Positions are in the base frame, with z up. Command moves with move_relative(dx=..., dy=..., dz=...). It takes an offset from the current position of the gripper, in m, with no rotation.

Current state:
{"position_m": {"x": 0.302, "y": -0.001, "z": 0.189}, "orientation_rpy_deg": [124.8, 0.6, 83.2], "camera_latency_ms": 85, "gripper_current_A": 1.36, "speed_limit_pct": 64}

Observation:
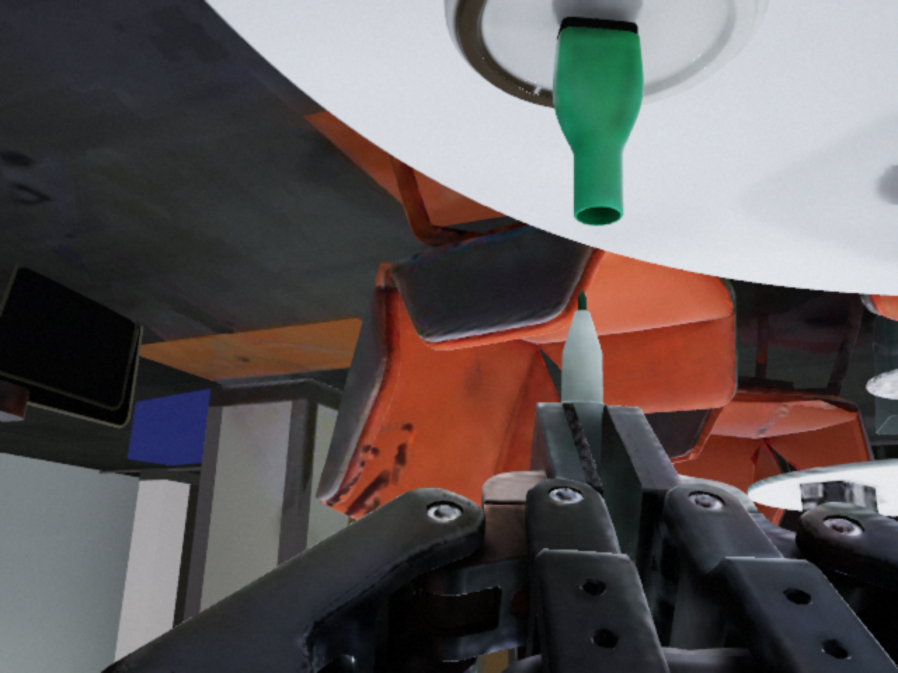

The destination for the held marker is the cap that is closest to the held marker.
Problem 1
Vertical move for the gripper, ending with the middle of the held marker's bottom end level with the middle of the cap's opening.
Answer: move_relative(dx=0.000, dy=0.000, dz=-0.017)
